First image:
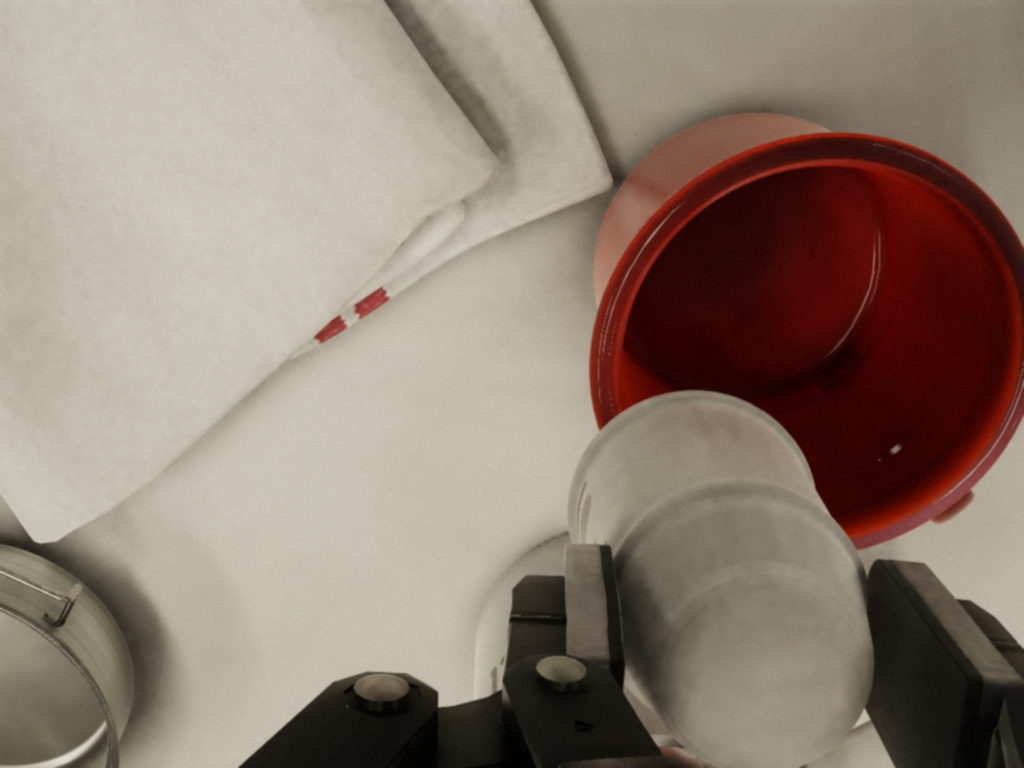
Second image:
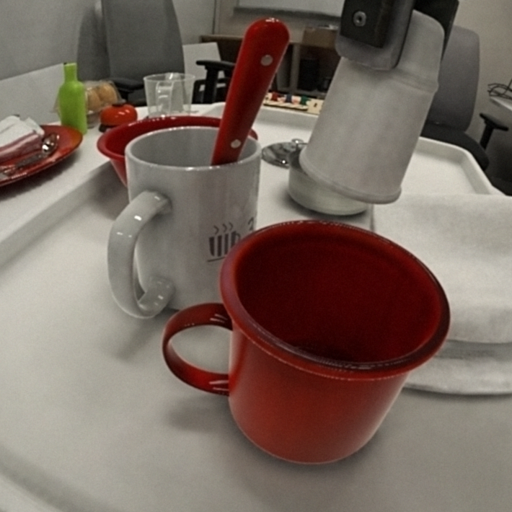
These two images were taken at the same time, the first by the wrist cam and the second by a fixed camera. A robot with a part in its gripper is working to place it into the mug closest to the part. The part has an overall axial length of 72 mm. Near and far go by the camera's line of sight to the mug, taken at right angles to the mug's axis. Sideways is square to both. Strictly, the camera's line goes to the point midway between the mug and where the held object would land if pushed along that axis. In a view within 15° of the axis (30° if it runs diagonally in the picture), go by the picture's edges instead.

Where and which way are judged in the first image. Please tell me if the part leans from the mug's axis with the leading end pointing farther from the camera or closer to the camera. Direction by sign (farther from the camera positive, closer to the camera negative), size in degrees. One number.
9.4

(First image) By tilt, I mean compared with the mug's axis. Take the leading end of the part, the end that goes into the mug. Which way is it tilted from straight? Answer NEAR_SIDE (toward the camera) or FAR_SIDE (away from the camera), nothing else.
FAR_SIDE

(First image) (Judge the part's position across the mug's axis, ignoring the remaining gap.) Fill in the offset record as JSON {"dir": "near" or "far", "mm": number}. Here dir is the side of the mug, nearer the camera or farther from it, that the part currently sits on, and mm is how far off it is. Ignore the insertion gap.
{"dir": "far", "mm": 2.1}
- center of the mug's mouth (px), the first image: [813, 362]
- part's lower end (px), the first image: [690, 510]
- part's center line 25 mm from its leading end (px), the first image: [710, 555]
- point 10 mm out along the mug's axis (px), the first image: [826, 380]
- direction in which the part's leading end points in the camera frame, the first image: [0.02, -0.19, 0.98]
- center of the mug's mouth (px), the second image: [340, 278]
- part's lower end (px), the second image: [350, 174]
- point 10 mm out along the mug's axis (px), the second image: [346, 256]
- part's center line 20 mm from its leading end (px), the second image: [366, 132]
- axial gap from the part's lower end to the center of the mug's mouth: 29.2 mm
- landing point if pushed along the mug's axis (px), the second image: [338, 233]
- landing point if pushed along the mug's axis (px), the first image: [668, 446]

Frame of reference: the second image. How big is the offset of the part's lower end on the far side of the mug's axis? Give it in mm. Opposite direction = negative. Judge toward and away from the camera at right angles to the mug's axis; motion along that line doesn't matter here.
33.6

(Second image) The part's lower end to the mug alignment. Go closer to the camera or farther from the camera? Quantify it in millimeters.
33.6 mm closer
